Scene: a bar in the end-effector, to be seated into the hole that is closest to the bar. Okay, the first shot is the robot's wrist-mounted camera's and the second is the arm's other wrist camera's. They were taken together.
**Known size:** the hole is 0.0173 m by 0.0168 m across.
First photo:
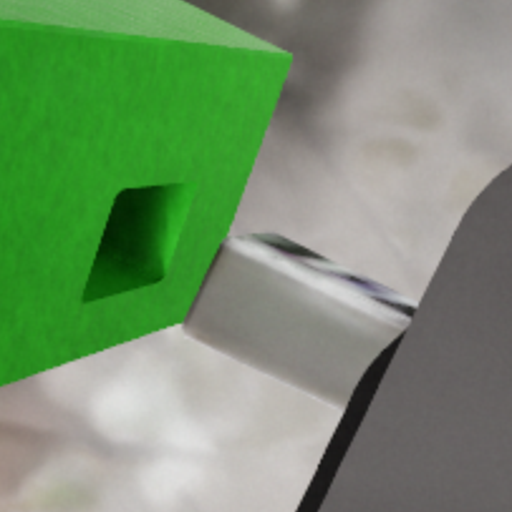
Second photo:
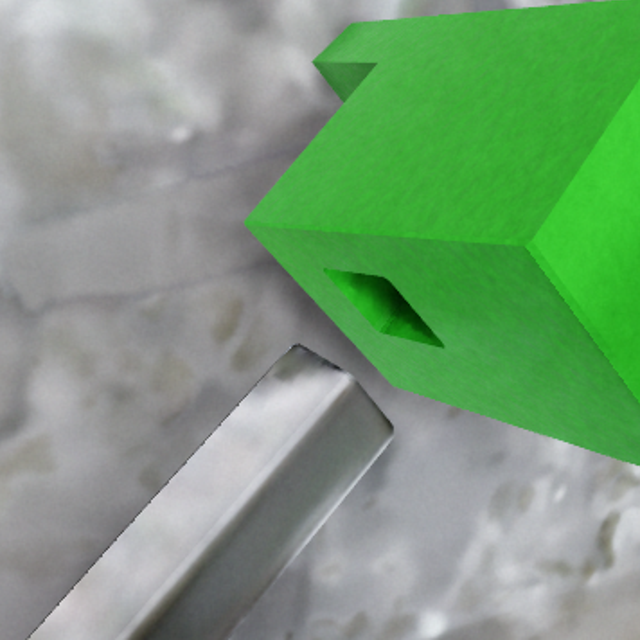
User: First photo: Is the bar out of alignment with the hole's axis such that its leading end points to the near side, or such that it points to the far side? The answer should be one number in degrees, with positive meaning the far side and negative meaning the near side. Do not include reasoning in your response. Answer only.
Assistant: -7

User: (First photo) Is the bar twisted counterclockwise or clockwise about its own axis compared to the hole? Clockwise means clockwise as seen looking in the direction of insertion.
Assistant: Clockwise

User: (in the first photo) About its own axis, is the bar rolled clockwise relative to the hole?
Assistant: Yes

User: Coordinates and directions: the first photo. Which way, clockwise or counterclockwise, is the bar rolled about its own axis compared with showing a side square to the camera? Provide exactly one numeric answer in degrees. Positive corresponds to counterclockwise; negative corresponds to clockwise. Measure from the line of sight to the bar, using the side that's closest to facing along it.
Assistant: +16

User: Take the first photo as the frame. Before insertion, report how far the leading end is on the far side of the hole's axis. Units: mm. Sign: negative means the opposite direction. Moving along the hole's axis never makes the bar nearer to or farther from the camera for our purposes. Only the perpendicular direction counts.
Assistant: -2.8

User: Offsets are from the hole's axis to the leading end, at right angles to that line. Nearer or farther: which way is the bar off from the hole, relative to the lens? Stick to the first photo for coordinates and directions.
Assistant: Nearer
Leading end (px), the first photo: [224, 278]
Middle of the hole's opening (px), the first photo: [142, 239]
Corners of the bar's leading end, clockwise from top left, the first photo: [223, 232], [268, 226], [224, 318], [174, 335]
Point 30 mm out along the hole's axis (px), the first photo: [337, 334]
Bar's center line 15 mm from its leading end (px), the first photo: [327, 327]
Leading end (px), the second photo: [346, 384]
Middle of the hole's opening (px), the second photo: [382, 307]
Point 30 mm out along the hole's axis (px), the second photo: [266, 465]
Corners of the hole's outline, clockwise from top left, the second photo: [320, 267], [386, 277], [448, 349], [378, 332]
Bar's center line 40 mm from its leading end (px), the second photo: [155, 604]
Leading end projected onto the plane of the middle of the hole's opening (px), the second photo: [396, 314]
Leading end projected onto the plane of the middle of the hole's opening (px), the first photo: [132, 233]

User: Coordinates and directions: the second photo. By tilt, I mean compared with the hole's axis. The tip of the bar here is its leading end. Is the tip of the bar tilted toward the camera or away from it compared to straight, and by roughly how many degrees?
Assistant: Toward the camera, 4°
